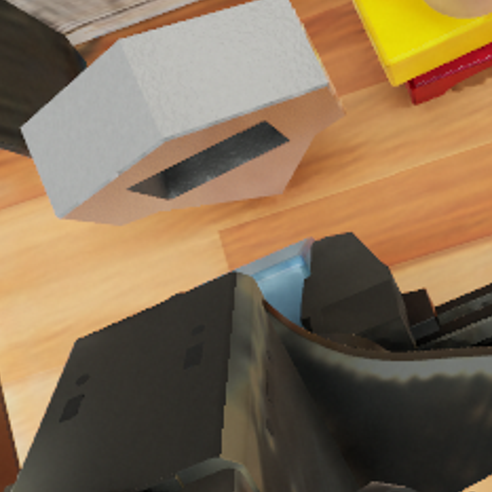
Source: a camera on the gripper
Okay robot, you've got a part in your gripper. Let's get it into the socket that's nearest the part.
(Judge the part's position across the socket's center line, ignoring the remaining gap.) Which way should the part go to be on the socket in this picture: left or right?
right
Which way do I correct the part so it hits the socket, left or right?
right
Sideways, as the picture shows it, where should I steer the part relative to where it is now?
Further right
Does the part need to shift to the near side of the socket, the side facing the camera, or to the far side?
far
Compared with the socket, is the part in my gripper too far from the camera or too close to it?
It's too close to the camera.
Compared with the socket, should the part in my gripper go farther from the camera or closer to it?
It should go farther from the camera.
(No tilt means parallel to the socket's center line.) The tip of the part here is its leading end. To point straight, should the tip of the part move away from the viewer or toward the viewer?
away
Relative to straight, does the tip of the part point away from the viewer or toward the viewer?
toward
